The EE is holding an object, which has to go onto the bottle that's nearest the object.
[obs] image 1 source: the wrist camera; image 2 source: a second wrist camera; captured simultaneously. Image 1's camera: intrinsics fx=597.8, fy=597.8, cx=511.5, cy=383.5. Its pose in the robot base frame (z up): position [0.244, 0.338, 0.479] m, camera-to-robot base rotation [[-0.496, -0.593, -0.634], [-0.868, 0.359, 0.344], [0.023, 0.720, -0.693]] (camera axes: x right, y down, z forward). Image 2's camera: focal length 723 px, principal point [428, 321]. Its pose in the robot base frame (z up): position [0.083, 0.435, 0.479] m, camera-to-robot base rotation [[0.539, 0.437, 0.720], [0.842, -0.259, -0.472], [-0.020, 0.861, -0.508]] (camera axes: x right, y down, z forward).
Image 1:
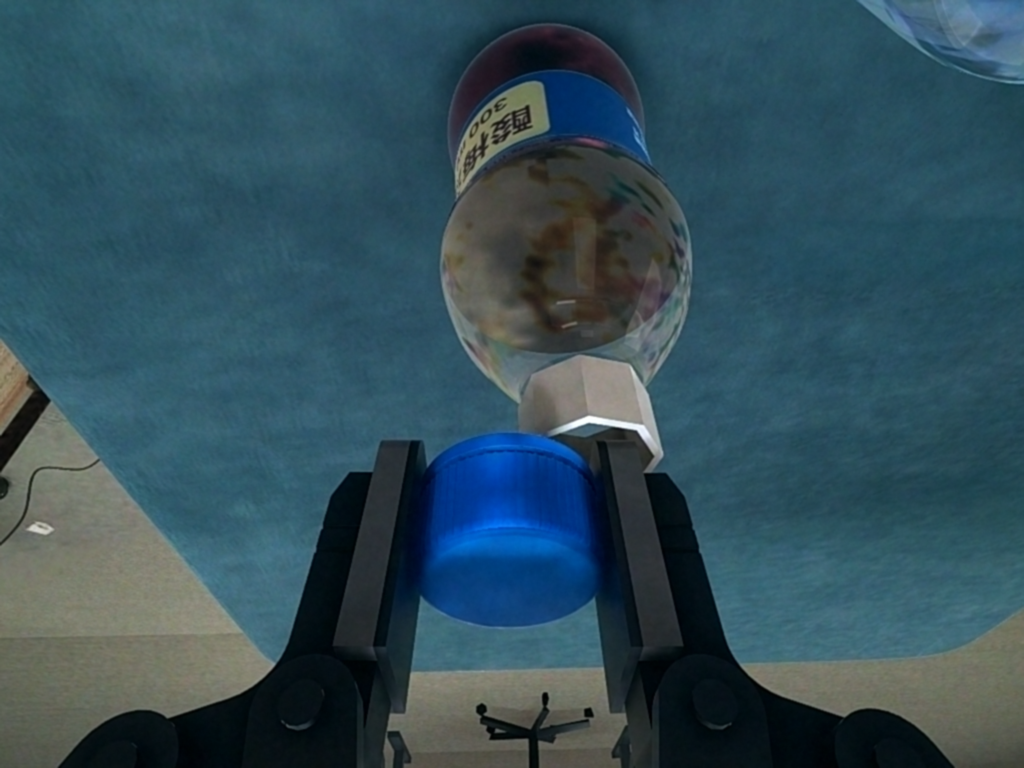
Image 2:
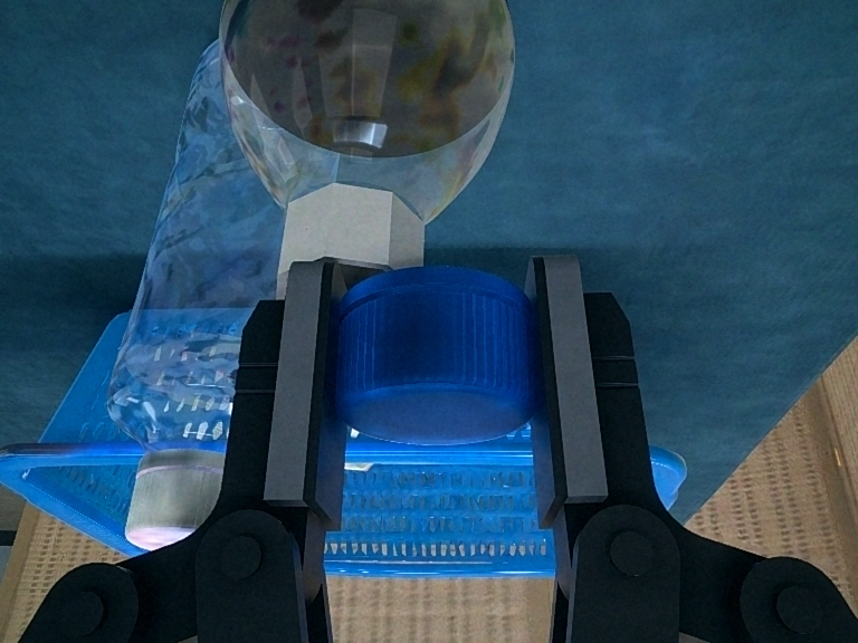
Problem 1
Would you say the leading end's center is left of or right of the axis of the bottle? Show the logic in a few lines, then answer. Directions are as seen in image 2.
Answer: Leading end at [435, 312], bottle at [348, 300]
Gap along the axis ≈ 4.2 mm
Pushed straight on, it lands at [435, 290]
Its miss has a component of 87.1 px right
Scale that way ≈ 6.07 px/mm
Offset = 87.1 / 6.07 = 14.3 mm
So: Right

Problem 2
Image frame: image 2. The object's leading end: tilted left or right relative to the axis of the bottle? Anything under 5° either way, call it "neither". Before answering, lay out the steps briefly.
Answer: Leading end at [435, 312]
10 mm back along its center line: [435, 370]
If it were straight, that would be at [434, 368]
The difference has a component of 1.2 px right
At about 6.5 px/mm, that's 1.2 / 6.5 = 0.2 mm
Its back end leans asin(0.2 / 10) = 1° that way, so its leading end points left
So: neither

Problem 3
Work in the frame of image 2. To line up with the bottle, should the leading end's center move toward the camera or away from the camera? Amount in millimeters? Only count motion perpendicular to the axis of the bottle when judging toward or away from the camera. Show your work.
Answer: Image 2: leading end at [435, 312], bottle at [348, 300]
Image 1: leading end at [508, 492], bottle at [590, 462]
Let g be the gap along the axis, d the offset away from image 2's camera, and s the offset to the right in image 2
s ≈ 14.4 mm
In image 2 it looks 0.7 mm out along the axis: 0.85 g + 0.53 d - 0.04 s = 0.7
In image 1 it looks 3.4 mm out along the axis: 0.81 g - 0.56 d - 0.17 s = 3.4
Solving: g = 4.2 mm, d = -4.3 mm
So: Away, 4.3 mm

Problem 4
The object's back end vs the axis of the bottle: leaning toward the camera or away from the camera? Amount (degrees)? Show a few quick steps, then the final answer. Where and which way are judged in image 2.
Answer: Leading end at [435, 312]
10 mm back along its center line: [435, 370]
If it were straight, that would be at [434, 368]
The difference has a component of 2.5 px away from the camera
At about 2.96 px/mm, that's 2.5 / 2.96 = 0.8 mm
Its back end leans asin(0.8 / 10) = 5° that way, so its leading end points toward the camera
So: Away, 5°
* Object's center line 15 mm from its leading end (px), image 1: [509, 568]
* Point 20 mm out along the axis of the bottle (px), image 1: [605, 567]
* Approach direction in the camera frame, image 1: [-0.02, -0.72, 0.69]
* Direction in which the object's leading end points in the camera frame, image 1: [-0.02, -0.66, 0.75]
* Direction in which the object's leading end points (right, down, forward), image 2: [0.01, -0.90, 0.43]
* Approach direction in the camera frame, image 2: [0.02, -0.86, 0.51]
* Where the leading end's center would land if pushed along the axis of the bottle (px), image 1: [507, 472]

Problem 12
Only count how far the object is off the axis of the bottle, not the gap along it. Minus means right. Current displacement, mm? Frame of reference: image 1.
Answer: 15.0 mm

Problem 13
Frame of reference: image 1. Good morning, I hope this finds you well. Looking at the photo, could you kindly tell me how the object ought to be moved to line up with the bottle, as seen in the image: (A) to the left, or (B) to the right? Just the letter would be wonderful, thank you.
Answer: B
